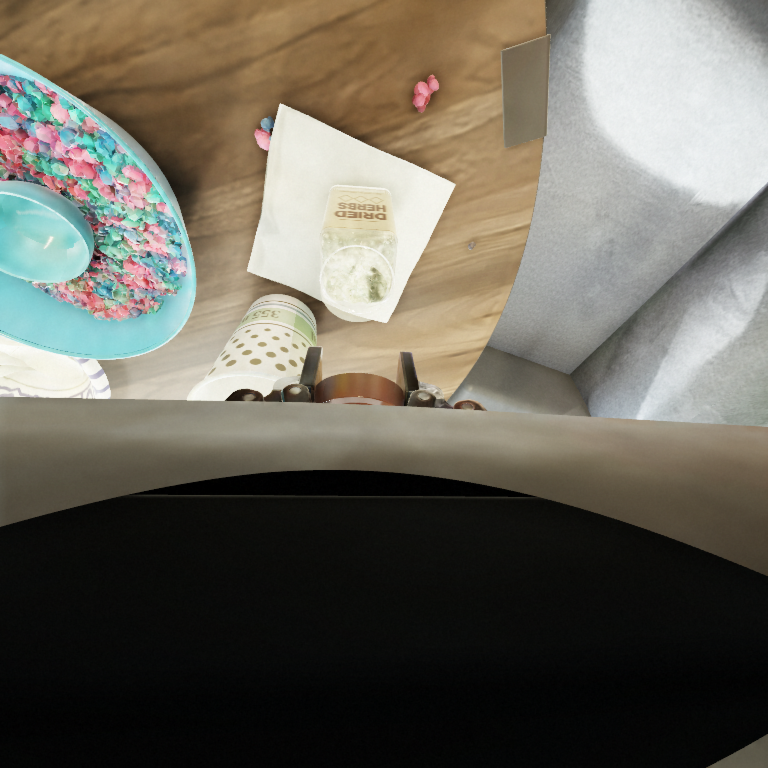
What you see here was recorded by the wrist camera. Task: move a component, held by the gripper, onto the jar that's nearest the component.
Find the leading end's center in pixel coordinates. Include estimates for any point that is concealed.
[359, 396]
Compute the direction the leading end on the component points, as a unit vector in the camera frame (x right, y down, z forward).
[0.01, -0.86, 0.51]
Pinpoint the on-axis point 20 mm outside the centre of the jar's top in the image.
[356, 313]
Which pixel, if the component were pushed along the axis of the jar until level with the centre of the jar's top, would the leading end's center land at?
[360, 344]
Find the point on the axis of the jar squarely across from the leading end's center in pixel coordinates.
[355, 341]
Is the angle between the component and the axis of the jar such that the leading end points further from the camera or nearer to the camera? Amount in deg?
Nearer, 15.4°
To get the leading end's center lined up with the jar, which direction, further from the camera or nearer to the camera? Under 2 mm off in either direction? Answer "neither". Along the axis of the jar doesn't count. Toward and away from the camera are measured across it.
Nearer
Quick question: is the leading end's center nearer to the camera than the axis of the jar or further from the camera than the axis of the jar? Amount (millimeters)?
Further, 34.0 mm
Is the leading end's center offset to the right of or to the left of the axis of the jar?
Right
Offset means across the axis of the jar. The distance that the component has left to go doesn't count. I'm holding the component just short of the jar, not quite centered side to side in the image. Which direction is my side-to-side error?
Rightward.
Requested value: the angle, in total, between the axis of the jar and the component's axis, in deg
15.5°
